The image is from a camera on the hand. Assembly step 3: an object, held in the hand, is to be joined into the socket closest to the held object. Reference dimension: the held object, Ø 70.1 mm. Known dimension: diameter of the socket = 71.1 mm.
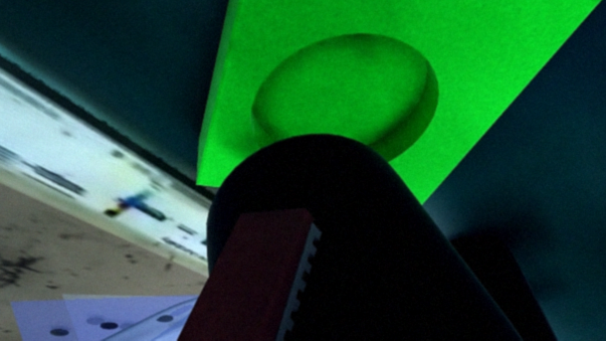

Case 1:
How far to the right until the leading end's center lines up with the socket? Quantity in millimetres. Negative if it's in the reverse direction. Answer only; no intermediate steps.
22
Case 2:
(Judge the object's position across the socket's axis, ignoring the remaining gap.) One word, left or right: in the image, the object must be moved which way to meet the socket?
right
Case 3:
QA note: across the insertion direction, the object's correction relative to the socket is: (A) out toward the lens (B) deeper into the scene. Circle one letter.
A
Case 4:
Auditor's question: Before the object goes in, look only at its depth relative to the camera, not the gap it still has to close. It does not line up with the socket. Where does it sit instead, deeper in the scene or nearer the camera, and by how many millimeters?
Deeper in the scene, 14 mm
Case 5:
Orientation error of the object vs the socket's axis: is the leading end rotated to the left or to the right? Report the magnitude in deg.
Left, 10 degrees
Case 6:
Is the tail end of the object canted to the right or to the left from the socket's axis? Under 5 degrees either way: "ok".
Right
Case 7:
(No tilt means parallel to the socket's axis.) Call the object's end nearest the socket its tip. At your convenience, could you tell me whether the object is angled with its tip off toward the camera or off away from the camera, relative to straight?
Away
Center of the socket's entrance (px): [344, 117]
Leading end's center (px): [303, 213]
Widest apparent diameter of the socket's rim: 192 px
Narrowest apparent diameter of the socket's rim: 138 px
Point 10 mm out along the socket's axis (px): [349, 135]
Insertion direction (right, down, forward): [-0.11, -0.74, 0.66]
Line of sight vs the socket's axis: 44 degrees
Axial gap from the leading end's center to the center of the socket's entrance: 30 mm
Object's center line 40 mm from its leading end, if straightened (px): [319, 323]
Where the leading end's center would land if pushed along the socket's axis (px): [295, 152]
